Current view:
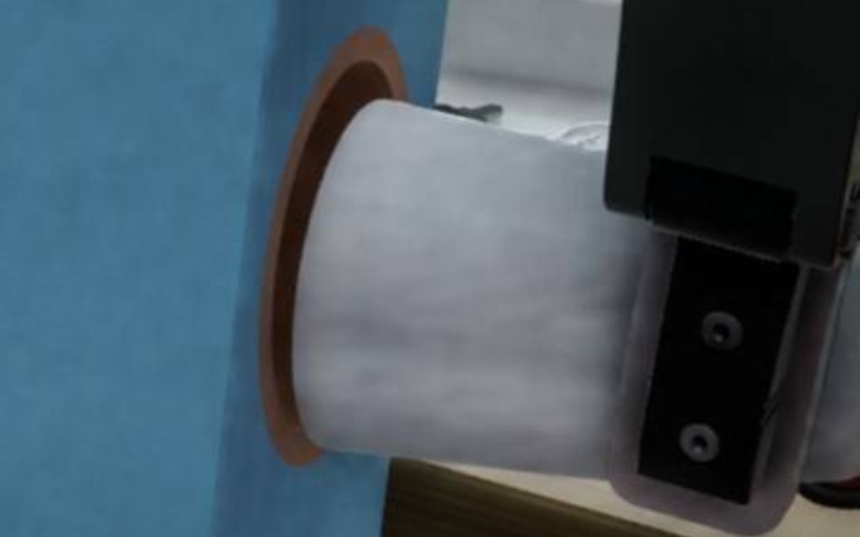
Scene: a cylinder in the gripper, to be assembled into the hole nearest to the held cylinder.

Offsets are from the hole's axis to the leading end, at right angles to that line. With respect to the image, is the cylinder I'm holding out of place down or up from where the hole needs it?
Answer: down
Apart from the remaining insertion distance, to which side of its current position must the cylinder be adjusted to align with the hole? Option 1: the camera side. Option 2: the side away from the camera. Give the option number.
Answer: 1
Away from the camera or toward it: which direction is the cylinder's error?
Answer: Away from the camera.
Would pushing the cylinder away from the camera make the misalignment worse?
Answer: Yes
